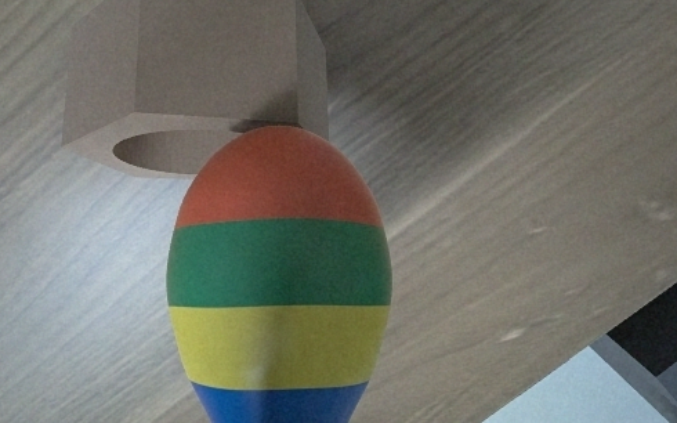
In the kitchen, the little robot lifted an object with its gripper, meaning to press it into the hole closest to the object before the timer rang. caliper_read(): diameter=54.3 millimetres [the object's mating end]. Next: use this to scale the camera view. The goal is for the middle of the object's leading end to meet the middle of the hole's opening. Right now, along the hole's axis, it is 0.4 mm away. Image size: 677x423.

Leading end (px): (278, 129)
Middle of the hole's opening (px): (202, 155)
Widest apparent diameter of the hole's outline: 177 px
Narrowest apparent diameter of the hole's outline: 45 px
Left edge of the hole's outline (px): (114, 155)
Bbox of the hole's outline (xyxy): [112, 129, 289, 174]
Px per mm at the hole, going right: 3.1
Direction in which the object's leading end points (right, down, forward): [-0.01, -0.96, 0.29]
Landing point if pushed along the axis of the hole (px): (277, 128)
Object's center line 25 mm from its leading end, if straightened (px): (279, 219)

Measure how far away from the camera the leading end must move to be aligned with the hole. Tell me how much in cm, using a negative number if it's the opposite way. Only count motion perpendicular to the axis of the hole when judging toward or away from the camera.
+3.02

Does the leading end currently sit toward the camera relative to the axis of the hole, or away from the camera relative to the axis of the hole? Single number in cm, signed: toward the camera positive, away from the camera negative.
+3.02

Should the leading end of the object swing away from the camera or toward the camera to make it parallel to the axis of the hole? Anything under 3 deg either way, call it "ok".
ok

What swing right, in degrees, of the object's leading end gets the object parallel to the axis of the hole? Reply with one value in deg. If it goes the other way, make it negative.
0
